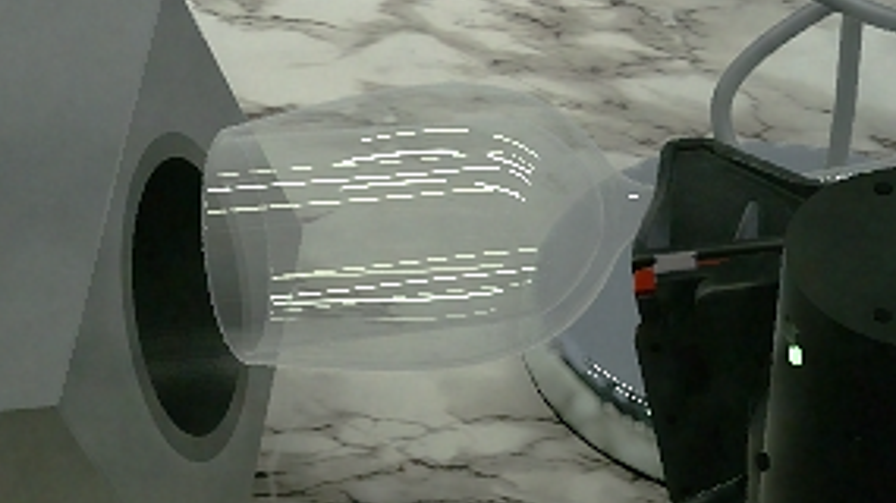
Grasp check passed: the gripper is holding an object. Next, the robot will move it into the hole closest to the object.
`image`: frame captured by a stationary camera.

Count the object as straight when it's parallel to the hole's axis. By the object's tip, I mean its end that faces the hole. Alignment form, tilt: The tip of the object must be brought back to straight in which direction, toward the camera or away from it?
The tip must be brought back 5° away from the camera.
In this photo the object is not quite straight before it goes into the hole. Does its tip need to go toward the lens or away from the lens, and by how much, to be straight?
Away from the lens, 5°
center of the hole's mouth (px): (189, 296)
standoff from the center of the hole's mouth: 13 mm
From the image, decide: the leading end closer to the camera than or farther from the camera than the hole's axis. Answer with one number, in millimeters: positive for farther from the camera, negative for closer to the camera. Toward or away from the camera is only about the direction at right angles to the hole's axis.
1
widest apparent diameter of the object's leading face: 236 px
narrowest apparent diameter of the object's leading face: 66 px
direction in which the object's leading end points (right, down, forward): [-0.97, 0.10, 0.20]
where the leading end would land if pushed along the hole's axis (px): (187, 251)
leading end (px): (236, 245)
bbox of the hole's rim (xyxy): [131, 157, 242, 435]
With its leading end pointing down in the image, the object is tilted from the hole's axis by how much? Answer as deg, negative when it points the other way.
0
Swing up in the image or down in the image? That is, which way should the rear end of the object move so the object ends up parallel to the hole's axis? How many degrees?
0 degrees
